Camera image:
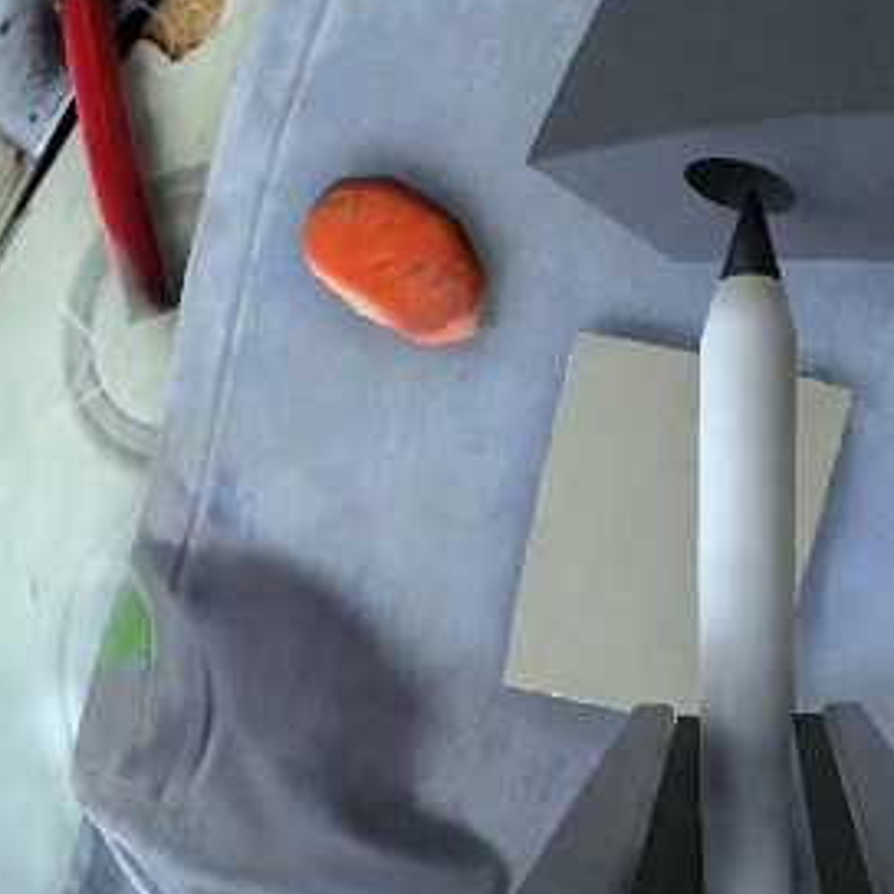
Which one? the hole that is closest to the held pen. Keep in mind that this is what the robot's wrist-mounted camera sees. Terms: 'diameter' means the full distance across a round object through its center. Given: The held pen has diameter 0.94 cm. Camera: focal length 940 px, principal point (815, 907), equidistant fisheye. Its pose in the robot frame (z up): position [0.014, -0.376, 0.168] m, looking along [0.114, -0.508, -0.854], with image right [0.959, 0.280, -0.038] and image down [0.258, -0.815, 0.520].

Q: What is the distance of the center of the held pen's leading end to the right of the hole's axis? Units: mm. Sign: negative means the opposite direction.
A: 1.1
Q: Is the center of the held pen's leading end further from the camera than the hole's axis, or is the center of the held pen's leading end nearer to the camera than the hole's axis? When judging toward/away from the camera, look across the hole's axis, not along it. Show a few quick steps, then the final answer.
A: Leading end at (752, 186), hole at (740, 187)
Gap along the axis ≈ 1.6 mm
Pushed straight in, it lands at (757, 174)
Its miss has a component of 16.8 px nearer to the camera
Scale that way ≈ 4.05 px/mm
Offset = 16.8 / 4.05 = 4.1 mm
Answer: Nearer
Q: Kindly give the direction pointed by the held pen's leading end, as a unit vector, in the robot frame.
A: [-0.27, 0.93, -0.26]
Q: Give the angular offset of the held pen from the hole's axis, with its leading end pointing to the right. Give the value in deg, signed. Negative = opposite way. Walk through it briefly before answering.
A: Leading end at (752, 186)
50 mm back along its center line: (747, 651)
If it were straight, that would be at (607, 635)
The difference has a component of 138.3 px to the right
At about 10.12 px/mm, that's 138.3 / 10.12 = 13.7 mm
Its back end leans asin(13.7 / 50) = 16° that way, so its leading end points to the left
Answer: -16
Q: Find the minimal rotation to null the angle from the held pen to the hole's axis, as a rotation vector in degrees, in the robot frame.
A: [-1, -5, -15]
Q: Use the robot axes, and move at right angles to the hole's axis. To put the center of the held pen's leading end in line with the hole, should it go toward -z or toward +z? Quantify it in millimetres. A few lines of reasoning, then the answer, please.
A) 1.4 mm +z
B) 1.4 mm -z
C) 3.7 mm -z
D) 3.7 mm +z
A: Move to the right ≈ -1.1 mm, along [0.98, -0.05, -0.17]
Move further from the camera ≈ 4.1 mm, along [-0.18, -0.28, -0.94]
z: -1.1 × -0.17 + 4.1 × -0.94 = -3.7 mm
Answer: C
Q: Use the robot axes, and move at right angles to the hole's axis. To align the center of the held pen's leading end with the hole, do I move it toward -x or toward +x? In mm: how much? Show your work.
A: Move to the right ≈ -1.1 mm, along [0.98, -0.05, -0.17]
Move further from the camera ≈ 4.1 mm, along [-0.18, -0.28, -0.94]
x: -1.1 × 0.98 + 4.1 × -0.18 = -1.8 mm
Answer: -x, 1.8 mm
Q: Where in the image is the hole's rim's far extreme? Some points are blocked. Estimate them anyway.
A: (732, 209)
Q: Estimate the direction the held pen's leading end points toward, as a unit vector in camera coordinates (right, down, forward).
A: [0.00, -0.96, -0.28]
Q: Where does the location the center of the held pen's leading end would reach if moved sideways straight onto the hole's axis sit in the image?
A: (736, 199)
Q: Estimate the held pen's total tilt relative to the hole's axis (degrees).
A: 16 degrees
